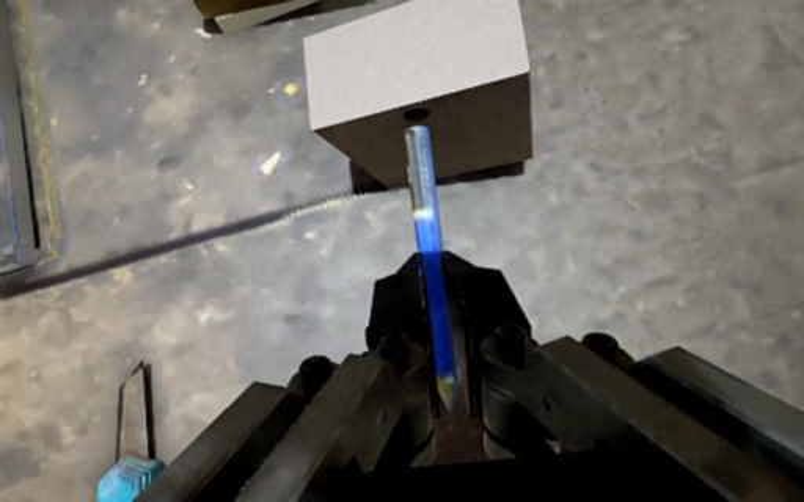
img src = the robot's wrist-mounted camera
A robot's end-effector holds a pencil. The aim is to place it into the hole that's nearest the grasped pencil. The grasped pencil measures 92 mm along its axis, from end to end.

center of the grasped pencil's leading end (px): (415, 130)
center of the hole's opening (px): (416, 114)
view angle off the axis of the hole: 63 deg
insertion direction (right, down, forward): [-0.11, -0.98, 0.15]
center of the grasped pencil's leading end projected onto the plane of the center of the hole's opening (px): (413, 110)

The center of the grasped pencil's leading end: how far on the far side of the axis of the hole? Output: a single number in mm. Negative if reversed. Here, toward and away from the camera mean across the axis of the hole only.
-3.5

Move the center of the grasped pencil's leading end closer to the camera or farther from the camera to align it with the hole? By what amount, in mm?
farther, 3.5 mm

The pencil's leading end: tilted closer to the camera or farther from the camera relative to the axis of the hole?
closer
